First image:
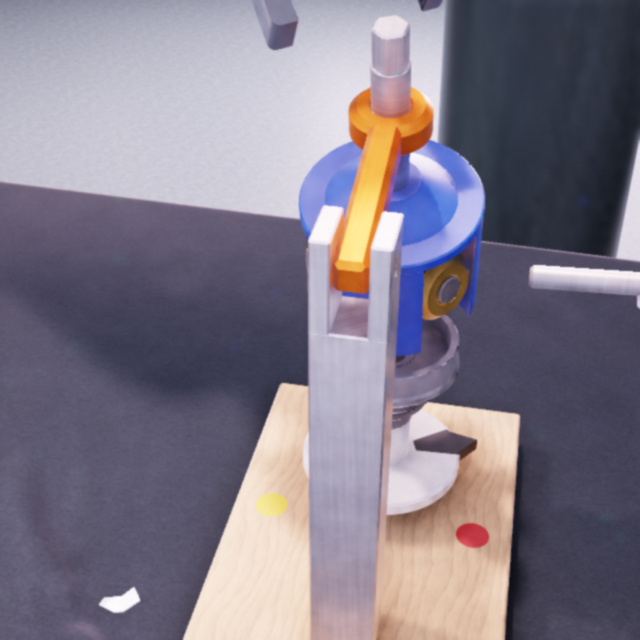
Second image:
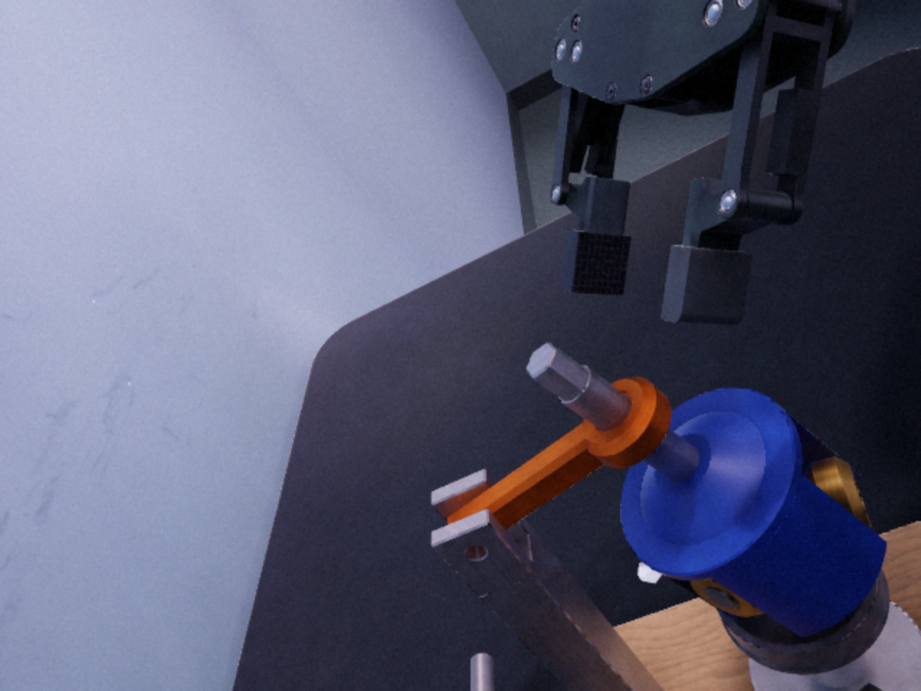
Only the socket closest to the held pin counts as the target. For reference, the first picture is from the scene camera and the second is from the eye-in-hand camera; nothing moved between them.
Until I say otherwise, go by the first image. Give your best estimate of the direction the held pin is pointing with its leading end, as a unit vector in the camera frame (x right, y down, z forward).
[-0.98, -0.08, 0.20]
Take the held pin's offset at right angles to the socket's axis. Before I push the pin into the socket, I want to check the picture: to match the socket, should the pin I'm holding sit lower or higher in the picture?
lower
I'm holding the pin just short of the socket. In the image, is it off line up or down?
up
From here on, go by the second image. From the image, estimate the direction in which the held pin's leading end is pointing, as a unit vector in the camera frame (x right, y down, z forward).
[0.01, -0.56, 0.83]
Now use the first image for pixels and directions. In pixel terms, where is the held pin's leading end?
[529, 276]
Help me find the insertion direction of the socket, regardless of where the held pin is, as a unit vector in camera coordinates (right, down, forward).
[-0.98, -0.12, 0.17]
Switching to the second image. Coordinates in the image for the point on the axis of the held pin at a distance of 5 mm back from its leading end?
[482, 674]
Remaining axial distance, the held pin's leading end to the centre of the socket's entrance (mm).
35.1 mm
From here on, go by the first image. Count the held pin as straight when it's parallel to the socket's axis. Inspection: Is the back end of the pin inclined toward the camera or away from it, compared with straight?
The back end is inclined 1.6° toward the camera.
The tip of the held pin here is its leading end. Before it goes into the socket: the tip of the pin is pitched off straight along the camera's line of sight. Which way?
Away from the lens
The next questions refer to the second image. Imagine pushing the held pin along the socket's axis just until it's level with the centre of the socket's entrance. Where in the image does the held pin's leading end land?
[477, 551]
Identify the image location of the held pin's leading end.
[482, 657]
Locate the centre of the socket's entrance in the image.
[475, 552]
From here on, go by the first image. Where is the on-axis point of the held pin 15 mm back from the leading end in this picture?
[588, 280]
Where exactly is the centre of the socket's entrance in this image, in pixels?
[396, 263]
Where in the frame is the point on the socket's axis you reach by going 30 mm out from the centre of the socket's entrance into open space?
[509, 276]
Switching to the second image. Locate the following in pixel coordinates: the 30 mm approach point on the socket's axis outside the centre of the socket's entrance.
[479, 641]
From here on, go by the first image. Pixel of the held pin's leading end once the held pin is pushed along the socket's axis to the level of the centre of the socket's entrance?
[397, 260]
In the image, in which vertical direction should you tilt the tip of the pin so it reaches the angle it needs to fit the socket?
Up
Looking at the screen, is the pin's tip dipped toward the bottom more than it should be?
Yes
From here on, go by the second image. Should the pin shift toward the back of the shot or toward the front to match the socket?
Toward the back
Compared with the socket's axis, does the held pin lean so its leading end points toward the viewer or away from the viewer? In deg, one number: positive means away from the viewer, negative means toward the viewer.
2.7
